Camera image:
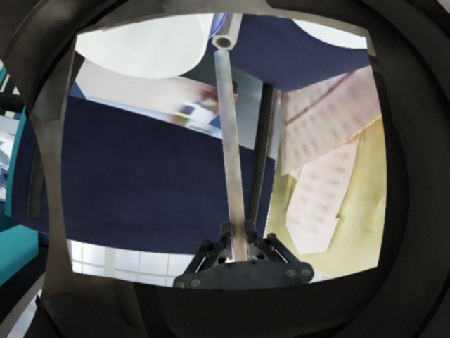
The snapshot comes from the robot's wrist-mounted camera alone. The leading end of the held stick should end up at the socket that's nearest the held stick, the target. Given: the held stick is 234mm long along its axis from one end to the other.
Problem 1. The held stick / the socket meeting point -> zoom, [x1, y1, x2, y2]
[170, 0, 270, 100]
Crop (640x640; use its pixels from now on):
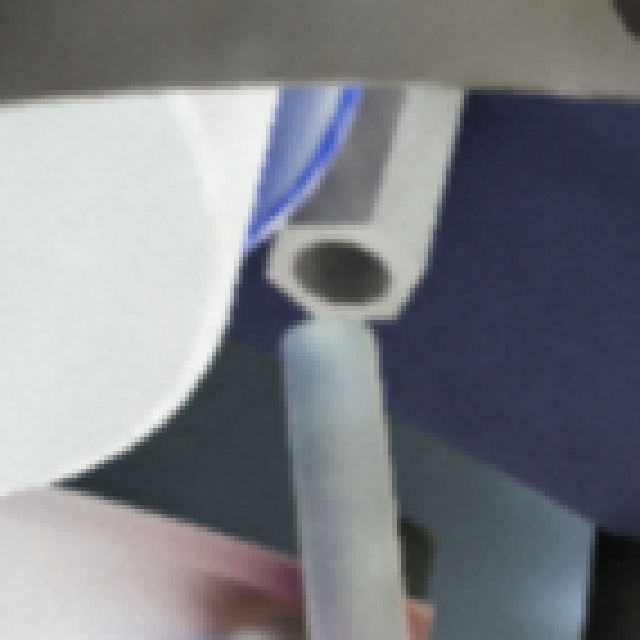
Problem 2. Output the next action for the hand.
Swing the held stick's rear end 17° left and 11° toward the camera, pivoting on its leading end. Shift the held stick 0.5 mm toward the camera. Then push it straight in.
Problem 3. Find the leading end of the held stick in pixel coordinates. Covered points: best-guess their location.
x=327, y=337
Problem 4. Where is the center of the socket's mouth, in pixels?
x=342, y=274
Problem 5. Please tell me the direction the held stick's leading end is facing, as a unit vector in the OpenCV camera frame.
[-0.09, -0.99, -0.11]
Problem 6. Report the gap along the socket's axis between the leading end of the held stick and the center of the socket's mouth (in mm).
12.7 mm
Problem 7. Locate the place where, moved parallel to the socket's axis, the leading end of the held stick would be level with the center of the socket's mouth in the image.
x=343, y=276
